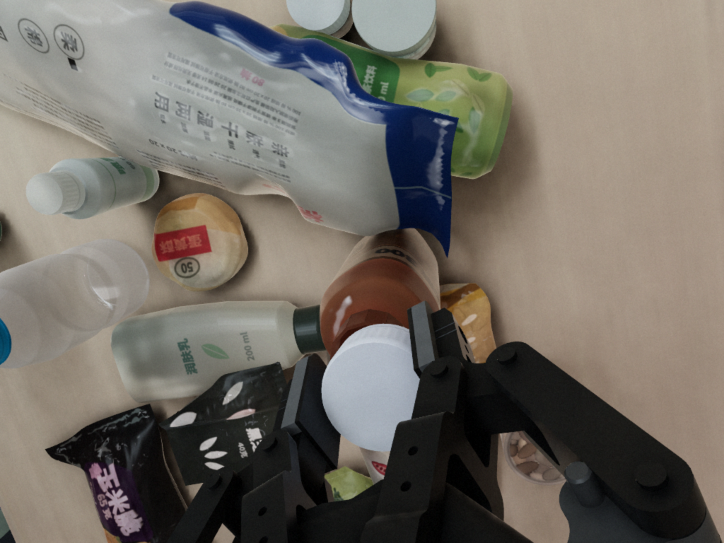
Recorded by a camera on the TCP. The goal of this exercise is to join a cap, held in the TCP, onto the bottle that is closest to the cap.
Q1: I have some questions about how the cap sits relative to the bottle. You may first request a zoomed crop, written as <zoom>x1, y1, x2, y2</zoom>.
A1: <zoom>250, 210, 510, 470</zoom>
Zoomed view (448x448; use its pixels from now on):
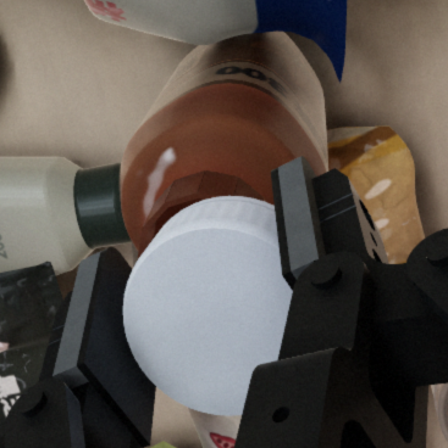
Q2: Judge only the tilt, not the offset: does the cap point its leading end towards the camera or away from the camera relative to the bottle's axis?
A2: away
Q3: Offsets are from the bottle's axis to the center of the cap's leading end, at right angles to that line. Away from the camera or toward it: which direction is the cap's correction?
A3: Away from the camera.
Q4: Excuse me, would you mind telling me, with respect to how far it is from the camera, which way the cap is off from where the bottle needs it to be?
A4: Too near the camera
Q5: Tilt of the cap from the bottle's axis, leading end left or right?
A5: right
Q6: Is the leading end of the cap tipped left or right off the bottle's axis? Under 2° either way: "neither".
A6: right
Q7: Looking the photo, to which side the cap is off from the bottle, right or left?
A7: Right
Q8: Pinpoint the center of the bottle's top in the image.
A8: (204, 256)
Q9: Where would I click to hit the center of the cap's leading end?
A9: (236, 284)
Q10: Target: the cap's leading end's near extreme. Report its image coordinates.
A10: (258, 197)
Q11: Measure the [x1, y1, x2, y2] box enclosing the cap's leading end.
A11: [146, 193, 330, 371]
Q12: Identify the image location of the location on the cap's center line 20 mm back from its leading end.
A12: (220, 321)
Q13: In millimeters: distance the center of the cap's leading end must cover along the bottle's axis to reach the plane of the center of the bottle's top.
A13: 34 mm
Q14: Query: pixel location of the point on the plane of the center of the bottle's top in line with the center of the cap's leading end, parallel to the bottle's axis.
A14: (248, 224)
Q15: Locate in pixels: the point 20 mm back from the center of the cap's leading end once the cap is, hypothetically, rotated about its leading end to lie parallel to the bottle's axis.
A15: (227, 330)
